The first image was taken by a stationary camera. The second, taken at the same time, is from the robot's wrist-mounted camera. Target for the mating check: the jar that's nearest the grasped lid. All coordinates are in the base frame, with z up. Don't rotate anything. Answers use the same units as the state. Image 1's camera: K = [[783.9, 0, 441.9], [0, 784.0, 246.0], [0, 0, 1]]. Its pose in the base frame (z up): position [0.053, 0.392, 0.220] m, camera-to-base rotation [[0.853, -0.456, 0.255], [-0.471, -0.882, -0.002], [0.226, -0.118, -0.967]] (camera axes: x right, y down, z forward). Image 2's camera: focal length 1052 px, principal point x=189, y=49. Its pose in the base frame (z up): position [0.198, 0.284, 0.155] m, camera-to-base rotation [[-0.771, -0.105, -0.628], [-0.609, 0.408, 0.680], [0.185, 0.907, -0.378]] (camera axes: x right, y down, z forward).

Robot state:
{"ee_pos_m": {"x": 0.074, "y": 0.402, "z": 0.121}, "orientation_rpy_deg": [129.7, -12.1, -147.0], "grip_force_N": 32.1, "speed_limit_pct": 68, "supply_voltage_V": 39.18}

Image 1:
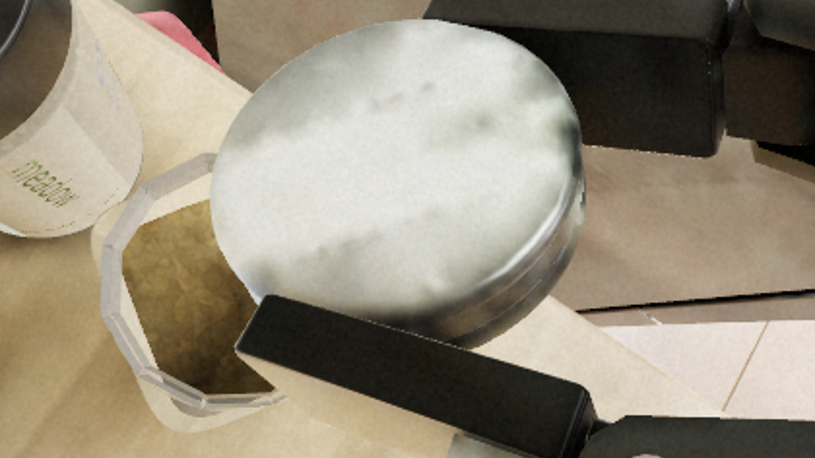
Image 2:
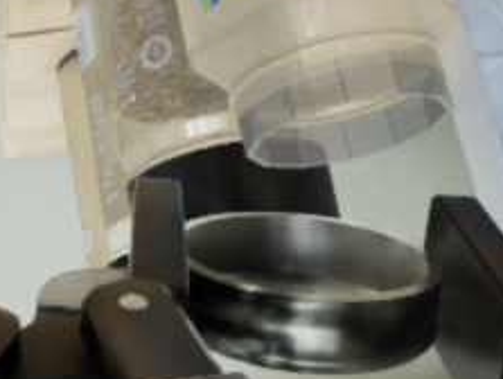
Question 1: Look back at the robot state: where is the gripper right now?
{"x": 0.074, "y": 0.402, "z": 0.121}

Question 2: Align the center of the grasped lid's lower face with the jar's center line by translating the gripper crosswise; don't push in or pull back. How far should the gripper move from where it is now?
{"x": -0.022, "y": 0.003, "z": 0.000}
